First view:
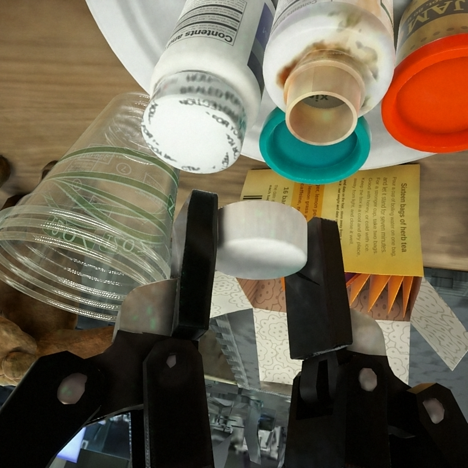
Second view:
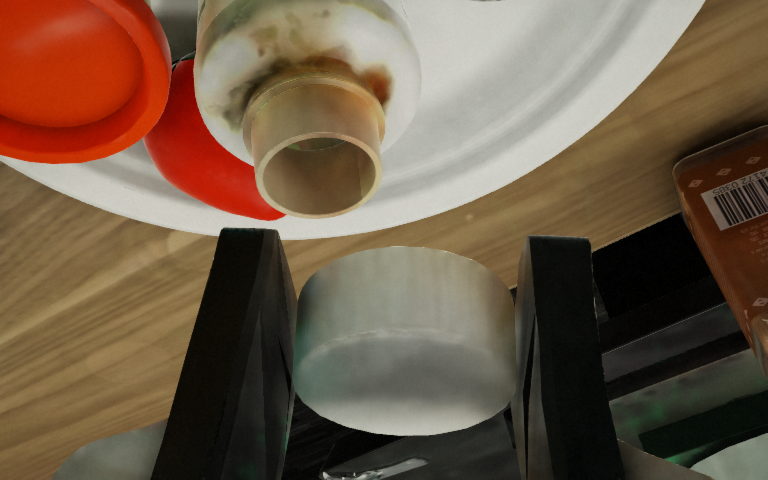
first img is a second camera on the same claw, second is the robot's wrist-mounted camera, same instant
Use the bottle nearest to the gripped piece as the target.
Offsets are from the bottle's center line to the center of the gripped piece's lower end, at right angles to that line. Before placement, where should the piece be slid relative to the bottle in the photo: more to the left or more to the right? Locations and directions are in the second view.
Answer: It should be slid more to the left.
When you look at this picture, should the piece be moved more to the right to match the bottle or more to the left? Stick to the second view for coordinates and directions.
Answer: left
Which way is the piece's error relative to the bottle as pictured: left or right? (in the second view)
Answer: Right
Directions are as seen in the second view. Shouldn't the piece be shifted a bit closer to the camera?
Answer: No
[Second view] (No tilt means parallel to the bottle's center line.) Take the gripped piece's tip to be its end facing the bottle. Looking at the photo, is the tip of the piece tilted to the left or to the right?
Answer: To the right.
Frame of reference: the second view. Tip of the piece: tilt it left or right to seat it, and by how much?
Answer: Left by 10°
